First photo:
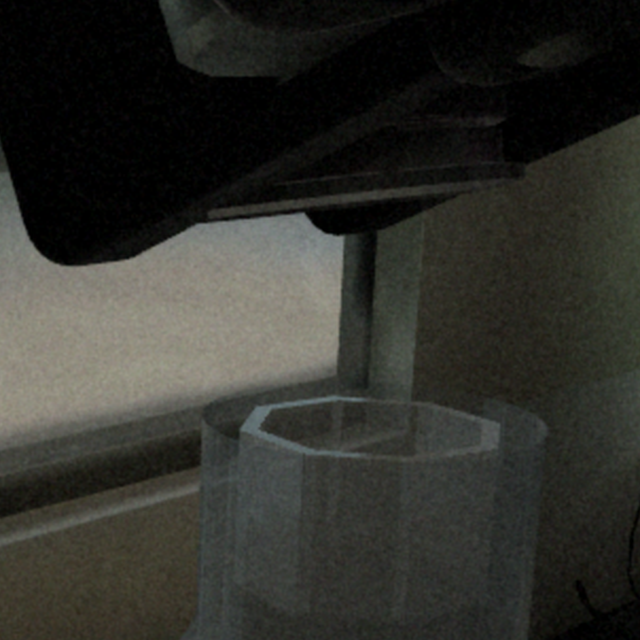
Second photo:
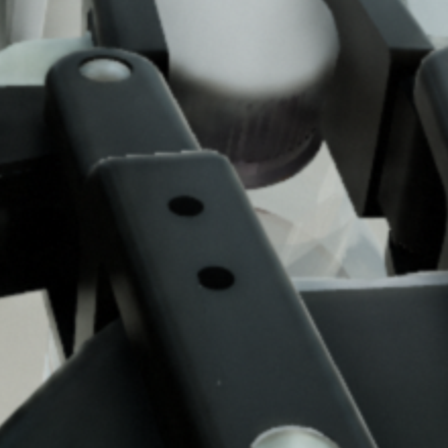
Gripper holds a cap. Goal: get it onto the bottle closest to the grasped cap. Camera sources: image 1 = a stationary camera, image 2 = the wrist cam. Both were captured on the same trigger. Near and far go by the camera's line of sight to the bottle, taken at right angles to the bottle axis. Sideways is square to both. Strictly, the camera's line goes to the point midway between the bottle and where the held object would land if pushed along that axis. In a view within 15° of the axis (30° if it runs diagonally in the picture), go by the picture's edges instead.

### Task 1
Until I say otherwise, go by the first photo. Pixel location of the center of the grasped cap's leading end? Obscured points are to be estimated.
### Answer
[324, 208]
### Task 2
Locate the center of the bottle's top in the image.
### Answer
[371, 426]
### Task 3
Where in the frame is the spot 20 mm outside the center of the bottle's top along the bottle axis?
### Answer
[386, 174]
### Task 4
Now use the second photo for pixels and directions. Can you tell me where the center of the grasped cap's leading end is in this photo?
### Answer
[222, 114]
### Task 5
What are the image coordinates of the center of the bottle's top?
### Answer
[277, 164]
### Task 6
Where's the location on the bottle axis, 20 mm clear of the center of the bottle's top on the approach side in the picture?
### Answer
[305, 84]
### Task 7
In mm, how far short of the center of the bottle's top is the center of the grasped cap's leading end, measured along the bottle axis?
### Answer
18 mm
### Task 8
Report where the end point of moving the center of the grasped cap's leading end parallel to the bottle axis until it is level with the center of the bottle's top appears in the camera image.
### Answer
[202, 187]
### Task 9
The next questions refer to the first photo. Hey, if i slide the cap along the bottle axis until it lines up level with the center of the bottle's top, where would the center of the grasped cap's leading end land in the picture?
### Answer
[312, 460]
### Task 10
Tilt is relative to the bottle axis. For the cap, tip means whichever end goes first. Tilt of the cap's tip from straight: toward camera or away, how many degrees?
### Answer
Toward, 7°
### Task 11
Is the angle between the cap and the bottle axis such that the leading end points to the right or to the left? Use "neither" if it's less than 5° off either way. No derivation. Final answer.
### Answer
Right
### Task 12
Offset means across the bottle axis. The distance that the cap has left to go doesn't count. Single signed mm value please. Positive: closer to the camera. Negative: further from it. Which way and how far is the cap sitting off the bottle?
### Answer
11
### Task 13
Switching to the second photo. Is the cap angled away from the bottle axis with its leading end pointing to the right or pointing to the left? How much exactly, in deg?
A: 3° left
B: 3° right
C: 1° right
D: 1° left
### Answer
B
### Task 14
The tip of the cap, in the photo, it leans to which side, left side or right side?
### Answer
right
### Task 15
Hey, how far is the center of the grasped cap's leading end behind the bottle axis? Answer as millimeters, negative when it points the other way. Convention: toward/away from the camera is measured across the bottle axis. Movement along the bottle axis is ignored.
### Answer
-8
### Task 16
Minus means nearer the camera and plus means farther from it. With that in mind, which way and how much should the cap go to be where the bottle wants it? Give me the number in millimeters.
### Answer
+8 mm
